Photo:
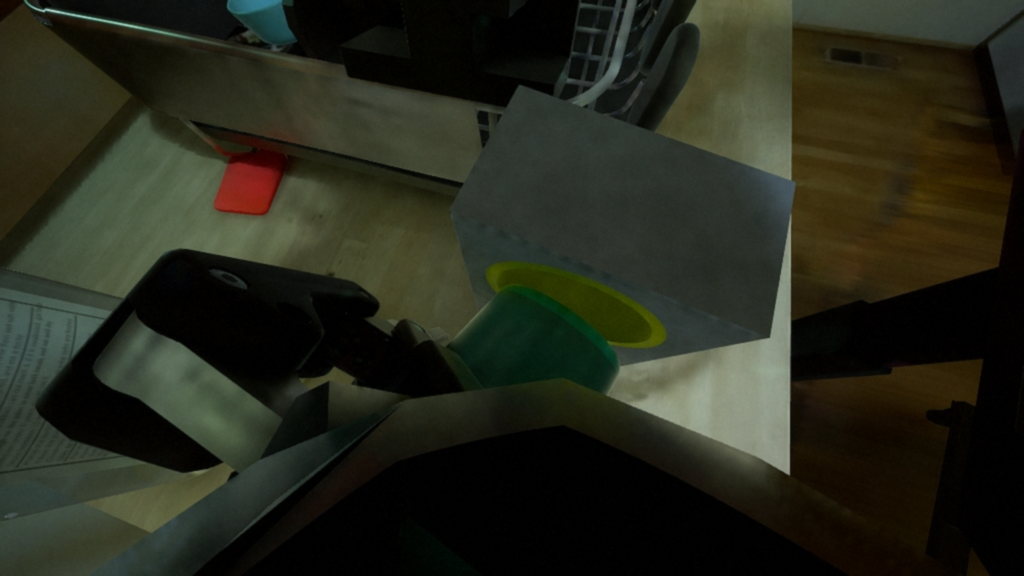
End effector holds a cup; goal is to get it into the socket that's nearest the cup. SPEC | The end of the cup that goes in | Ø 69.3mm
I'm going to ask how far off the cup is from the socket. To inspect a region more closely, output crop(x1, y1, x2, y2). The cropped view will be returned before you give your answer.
crop(430, 200, 740, 510)
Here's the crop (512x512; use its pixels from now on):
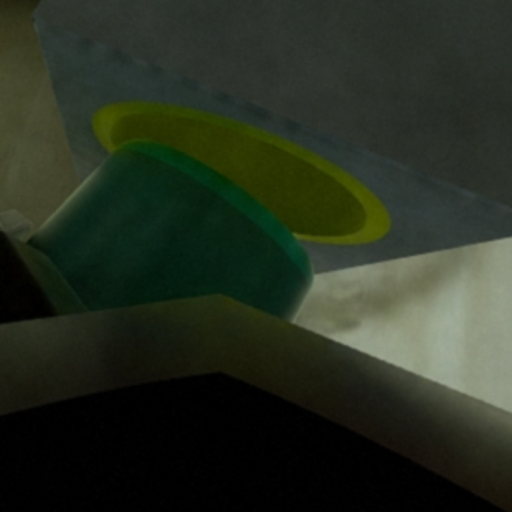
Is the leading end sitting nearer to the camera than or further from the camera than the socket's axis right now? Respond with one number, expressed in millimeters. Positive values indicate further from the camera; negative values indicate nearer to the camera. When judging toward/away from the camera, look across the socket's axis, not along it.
7.0
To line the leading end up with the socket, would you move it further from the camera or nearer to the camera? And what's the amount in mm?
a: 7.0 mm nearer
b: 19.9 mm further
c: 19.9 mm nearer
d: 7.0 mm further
a
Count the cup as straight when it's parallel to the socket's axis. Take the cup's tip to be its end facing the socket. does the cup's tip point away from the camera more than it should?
yes
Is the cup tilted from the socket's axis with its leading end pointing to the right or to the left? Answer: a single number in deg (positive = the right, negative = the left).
14.0
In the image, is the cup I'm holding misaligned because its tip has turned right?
Yes
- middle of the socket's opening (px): (228, 181)
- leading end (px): (212, 211)
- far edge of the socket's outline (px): (217, 210)
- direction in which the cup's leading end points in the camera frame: [0.60, -0.75, 0.27]
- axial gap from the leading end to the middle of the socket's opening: 7.6 mm
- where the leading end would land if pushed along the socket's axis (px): (222, 186)
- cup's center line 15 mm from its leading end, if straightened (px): (193, 261)
